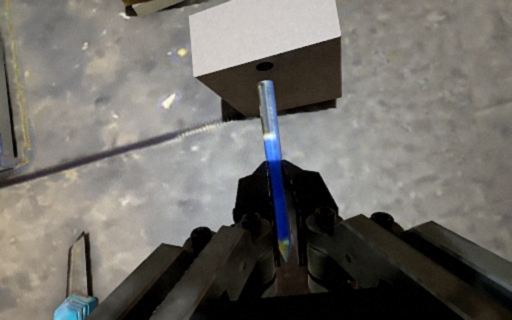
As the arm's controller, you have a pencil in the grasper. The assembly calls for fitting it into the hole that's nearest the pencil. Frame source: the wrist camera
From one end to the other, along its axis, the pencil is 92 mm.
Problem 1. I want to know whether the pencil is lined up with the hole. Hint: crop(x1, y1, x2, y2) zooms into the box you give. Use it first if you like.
crop(210, 40, 310, 140)
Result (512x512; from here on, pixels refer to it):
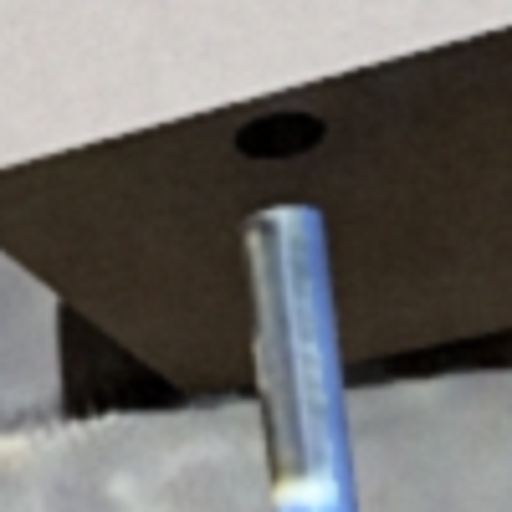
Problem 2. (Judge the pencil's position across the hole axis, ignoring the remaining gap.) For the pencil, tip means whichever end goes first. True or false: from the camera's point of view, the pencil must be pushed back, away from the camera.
False
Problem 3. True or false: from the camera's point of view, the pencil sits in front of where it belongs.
False
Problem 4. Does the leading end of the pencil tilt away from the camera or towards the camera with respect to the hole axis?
Towards
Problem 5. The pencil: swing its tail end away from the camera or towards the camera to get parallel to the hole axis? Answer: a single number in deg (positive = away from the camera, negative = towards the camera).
-9
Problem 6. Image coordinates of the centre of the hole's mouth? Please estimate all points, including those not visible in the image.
[279, 136]
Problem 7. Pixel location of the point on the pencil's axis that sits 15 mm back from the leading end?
[298, 369]
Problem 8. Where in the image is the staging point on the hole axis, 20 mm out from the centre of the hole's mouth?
[303, 330]
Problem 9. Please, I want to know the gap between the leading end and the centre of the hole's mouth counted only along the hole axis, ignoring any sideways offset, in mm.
7
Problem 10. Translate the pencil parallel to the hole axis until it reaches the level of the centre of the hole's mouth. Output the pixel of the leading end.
[272, 155]
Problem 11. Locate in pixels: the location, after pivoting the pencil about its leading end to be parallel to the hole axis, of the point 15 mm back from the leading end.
[298, 363]
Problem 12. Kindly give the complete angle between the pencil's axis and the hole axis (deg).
9
